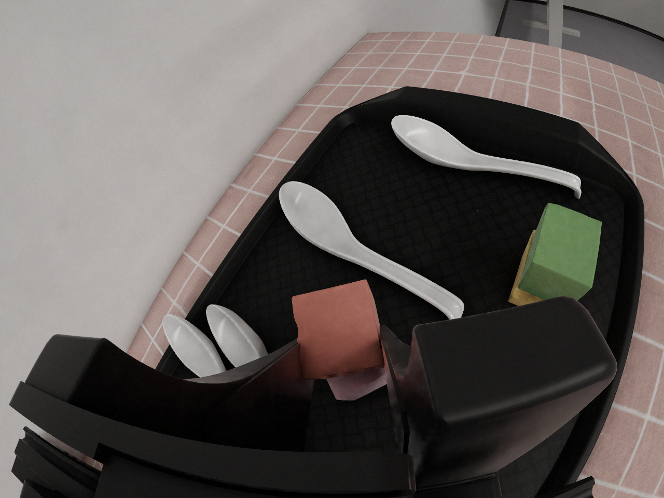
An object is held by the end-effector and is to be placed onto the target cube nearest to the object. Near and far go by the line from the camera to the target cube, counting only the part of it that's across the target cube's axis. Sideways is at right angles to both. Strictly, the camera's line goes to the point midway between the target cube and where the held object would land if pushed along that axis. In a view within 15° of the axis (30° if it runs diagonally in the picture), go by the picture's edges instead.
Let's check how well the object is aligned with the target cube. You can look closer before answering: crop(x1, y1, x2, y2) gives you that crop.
crop(240, 260, 430, 450)
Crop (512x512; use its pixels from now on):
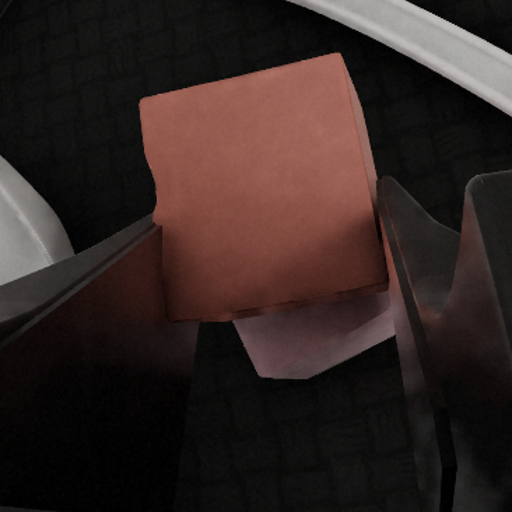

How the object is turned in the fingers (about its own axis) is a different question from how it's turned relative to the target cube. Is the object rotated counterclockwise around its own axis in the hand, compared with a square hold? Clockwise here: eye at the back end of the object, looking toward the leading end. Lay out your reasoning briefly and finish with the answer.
Across its leading end, its midline runs from (275, 120) to (309, 307)
Square in the fingers, that would run from (285, 119) to (300, 308)
So it's rolled about 6° counterclockwise
Final answer: Yes

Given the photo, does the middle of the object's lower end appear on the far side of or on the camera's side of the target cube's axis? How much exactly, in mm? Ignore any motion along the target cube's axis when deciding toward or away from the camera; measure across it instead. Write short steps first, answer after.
Leading end at (292, 212), target cube at (296, 264)
Gap along the axis ≈ 6.7 mm
Pushed straight on, it lands at (302, 218)
Its miss has a component of 17.1 px away from the camera
Scale that way ≈ 4.85 px/mm
Offset = 17.1 / 4.85 = 3.5 mm
Final answer: Far side, 3.5 mm

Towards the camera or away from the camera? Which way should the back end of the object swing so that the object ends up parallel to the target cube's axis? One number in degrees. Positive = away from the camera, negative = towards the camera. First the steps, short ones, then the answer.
If it were straight, the object would be seen about 21° from end-on
It's seen about 13° from end-on
Its back end leans 21 - 13 = 8° towards the camera, so its leading end points away from the camera
Final answer: 8

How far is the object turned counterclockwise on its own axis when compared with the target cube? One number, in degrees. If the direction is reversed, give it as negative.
-17

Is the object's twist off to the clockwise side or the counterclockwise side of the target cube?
clockwise

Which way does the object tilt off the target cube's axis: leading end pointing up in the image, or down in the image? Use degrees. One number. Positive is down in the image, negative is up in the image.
-1
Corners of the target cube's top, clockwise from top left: (189, 230), (335, 147), (417, 296), (255, 380)
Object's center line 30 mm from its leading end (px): (255, 188)
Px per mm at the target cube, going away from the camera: 4.9
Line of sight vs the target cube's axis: 19 degrees
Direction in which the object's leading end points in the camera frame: [0.24, 0.41, 0.88]
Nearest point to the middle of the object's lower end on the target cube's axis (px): (286, 259)
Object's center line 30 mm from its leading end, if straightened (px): (233, 173)
